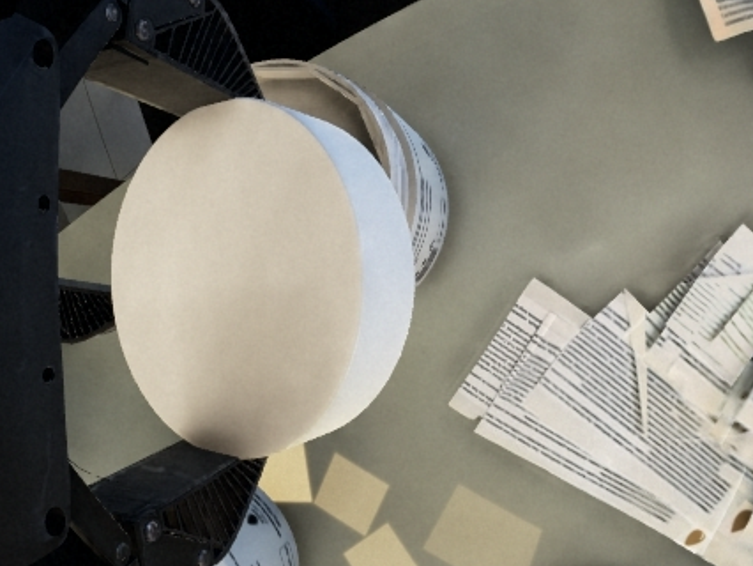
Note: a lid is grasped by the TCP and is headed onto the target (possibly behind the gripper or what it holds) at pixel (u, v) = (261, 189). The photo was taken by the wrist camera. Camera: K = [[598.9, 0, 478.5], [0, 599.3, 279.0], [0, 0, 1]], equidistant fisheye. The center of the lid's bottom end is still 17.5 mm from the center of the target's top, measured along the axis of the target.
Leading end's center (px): (270, 277)
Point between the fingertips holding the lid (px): (259, 276)
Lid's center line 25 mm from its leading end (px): (213, 278)
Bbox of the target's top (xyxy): [155, 60, 390, 326]
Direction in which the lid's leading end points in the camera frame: [0.35, -0.01, 0.94]
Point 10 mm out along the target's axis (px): (247, 185)
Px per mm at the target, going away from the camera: 2.5
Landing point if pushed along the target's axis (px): (294, 277)
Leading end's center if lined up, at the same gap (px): (235, 182)
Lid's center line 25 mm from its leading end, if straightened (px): (228, 278)
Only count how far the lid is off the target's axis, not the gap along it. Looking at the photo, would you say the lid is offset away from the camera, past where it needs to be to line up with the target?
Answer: No
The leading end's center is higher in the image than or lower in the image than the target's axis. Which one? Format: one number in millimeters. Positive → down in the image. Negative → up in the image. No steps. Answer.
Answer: +28
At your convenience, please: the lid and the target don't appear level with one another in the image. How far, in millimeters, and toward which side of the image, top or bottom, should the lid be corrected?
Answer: Toward the top, 28 mm
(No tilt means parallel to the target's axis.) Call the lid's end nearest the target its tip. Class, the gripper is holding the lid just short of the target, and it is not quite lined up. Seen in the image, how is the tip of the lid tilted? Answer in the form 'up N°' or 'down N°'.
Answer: up 1.8°
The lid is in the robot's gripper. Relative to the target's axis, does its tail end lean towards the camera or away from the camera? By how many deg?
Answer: Away, 12.7°
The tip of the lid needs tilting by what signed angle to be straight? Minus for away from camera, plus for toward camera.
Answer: -12.7°
